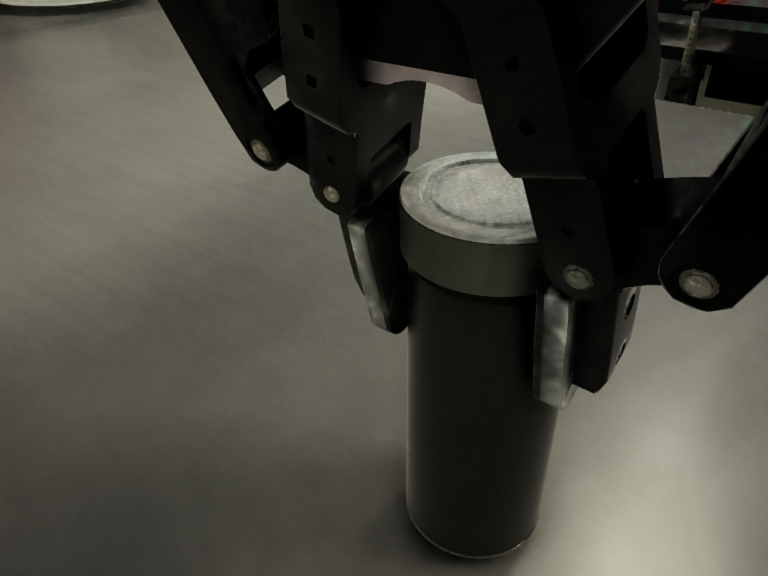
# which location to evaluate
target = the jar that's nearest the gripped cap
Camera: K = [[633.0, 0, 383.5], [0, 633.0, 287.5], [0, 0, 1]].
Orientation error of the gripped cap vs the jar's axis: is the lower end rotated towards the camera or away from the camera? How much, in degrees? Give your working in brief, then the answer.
If it were straight, the gripped cap would be seen about 60° from end-on
It's seen about 59° from end-on
Its back end leans 60 - 59 = 1° towards the camera, so its lower end points away from the camera
=> 1° away
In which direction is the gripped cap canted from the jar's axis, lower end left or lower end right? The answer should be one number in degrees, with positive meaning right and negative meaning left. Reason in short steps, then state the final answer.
Lower end at x=492, y=242
10 mm back along its center line: x=495, y=202
If it were straight, that would be at x=495, y=201
The difference has a component of 0.3 px left
At about 4.81 px/mm, that's 0.3 / 4.81 = 0.1 mm
Its back end leans asin(0.1 / 10) = 1° that way, so its lower end points right
=> 1
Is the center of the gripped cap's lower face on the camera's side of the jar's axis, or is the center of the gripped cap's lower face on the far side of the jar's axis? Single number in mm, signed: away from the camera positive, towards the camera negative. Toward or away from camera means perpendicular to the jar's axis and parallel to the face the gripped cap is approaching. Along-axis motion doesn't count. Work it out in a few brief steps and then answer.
Lower end at x=492, y=242, jar at x=496, y=253
Gap along the axis ≈ 4.5 mm
Pushed straight on, it lands at x=490, y=260
Its miss has a component of 7.6 px towards the camera
Scale that way ≈ 2.32 px/mm
Offset = 7.6 / 2.32 = 3.3 mm
=> -3.3
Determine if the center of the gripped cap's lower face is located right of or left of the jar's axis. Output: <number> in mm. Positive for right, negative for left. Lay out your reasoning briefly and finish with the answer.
Lower end at x=492, y=242, jar at x=496, y=253
Gap along the axis ≈ 4.5 mm
Pushed straight on, it lands at x=490, y=260
Its miss has a component of 5.3 px left
Scale that way ≈ 4.5 px/mm
Offset = 5.3 / 4.5 = 1.2 mm
=> -1.2
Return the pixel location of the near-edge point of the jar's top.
x=491, y=305
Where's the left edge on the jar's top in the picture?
x=408, y=245
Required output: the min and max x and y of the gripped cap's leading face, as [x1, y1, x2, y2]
[400, 200, 587, 296]
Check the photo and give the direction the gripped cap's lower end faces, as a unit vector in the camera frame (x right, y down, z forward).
[0.02, 0.82, 0.57]
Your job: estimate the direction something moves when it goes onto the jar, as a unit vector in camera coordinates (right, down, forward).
[0.02, 0.82, 0.57]
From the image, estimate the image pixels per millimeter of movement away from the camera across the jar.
2.3
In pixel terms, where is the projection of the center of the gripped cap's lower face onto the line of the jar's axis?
x=498, y=235
